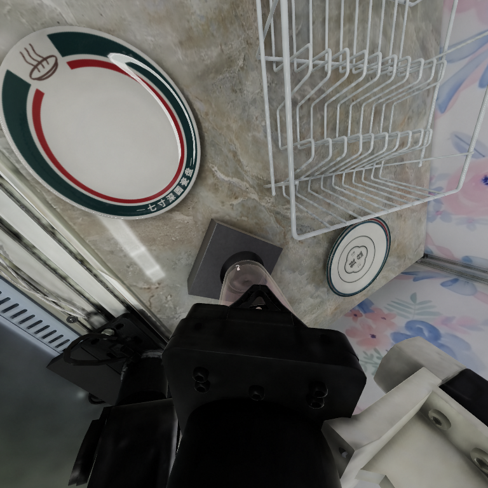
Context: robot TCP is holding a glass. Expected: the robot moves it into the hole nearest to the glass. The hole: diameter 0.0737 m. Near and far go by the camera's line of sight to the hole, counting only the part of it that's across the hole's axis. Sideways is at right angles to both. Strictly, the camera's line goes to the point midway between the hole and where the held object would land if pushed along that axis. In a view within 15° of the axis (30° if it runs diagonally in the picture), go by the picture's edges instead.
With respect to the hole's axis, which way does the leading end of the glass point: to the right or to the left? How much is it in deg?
Right, 16 degrees
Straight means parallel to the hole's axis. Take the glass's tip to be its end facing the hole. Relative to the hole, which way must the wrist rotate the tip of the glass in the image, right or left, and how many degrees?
Left, 16 degrees
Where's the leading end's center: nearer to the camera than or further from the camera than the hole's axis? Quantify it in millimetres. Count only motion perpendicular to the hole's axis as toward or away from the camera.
Nearer, 4 mm
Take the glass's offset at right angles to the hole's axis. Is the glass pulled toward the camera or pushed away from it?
pulled
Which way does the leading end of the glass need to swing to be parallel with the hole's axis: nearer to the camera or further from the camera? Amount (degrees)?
0 degrees
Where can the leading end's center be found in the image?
(245, 277)
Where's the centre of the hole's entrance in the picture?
(243, 273)
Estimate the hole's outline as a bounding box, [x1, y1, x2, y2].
[220, 251, 264, 293]
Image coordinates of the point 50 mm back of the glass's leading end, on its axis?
(251, 303)
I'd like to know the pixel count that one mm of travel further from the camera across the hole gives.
0.5
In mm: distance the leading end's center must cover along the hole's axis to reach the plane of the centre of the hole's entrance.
Hard to tell at this size: roughly 1 to 28 mm. A closer look would help.
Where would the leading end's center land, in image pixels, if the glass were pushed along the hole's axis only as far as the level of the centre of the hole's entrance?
(241, 271)
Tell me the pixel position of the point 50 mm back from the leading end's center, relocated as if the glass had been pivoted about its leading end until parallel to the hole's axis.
(260, 297)
